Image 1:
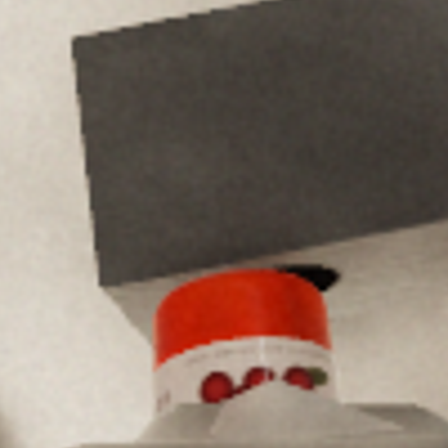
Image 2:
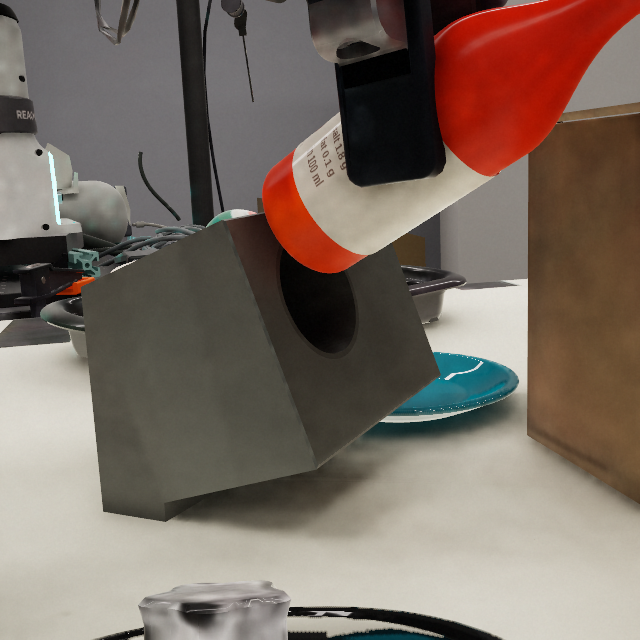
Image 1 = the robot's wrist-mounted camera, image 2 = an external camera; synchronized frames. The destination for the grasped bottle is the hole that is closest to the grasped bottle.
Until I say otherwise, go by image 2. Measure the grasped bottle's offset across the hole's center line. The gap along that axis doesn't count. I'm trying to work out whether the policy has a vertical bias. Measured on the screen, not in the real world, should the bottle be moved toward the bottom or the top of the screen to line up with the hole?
Bottom
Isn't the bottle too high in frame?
Yes
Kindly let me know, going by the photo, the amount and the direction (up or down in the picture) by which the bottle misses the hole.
Up, 19 mm
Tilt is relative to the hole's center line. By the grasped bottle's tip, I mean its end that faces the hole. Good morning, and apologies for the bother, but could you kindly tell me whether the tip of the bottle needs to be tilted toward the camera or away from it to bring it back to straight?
Toward
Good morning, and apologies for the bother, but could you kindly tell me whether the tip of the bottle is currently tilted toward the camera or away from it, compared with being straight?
Away
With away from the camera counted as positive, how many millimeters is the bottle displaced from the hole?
-3 mm
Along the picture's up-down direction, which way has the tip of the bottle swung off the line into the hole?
Downward
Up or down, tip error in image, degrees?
Down 10°
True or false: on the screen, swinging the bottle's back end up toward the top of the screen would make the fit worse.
True
